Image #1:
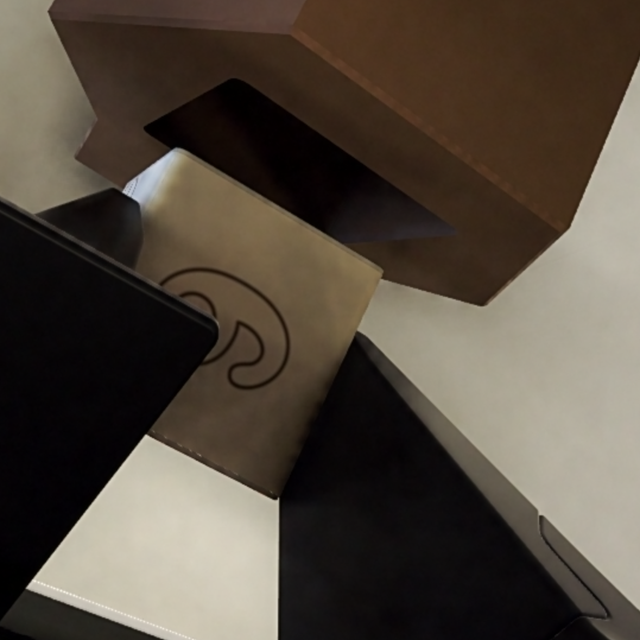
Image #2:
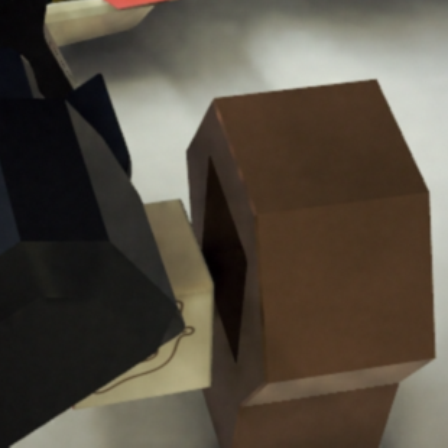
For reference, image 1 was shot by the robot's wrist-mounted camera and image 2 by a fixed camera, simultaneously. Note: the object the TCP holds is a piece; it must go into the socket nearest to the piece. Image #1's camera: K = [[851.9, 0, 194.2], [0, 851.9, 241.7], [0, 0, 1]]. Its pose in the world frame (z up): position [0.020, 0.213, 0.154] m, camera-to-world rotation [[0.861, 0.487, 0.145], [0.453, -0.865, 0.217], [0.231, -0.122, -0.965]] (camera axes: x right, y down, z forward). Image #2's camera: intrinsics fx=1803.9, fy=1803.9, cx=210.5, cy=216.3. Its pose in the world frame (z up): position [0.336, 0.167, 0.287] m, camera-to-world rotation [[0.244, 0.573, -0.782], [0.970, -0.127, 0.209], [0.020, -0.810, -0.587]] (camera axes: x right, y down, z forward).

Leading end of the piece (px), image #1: (244, 222)
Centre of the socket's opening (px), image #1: (286, 176)
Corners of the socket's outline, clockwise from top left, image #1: (139, 128), (236, 75), (464, 234), (320, 245)
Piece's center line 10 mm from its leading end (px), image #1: (211, 288)
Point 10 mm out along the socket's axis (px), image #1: (251, 245)
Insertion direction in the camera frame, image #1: [0.45, -0.86, 0.22]
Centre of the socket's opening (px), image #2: (222, 259)
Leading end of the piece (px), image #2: (195, 292)
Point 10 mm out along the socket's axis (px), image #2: (177, 265)
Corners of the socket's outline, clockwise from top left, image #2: (209, 152), (247, 260), (236, 366), (200, 258)
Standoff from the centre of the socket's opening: 5.7 mm
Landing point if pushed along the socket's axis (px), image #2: (221, 288)
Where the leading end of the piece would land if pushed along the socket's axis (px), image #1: (263, 186)
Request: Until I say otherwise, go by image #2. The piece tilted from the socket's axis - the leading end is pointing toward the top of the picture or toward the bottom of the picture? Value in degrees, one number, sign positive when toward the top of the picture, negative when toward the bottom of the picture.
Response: 1
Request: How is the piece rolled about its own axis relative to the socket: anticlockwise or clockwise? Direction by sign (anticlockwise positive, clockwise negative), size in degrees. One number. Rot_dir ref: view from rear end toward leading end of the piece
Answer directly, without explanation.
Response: 6
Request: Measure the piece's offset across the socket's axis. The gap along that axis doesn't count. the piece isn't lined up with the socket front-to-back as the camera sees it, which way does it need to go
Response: forward, toward the camera
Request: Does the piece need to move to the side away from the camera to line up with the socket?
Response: No
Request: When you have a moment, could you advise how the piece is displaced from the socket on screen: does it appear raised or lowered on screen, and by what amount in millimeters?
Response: Lowered, 6.1 mm
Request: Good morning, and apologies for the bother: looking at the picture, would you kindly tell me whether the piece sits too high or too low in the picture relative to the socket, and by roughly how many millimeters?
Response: Too low, by 6.1 mm
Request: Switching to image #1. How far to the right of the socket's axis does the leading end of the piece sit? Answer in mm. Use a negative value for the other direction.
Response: -2.1
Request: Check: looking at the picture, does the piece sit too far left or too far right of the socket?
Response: Too far left
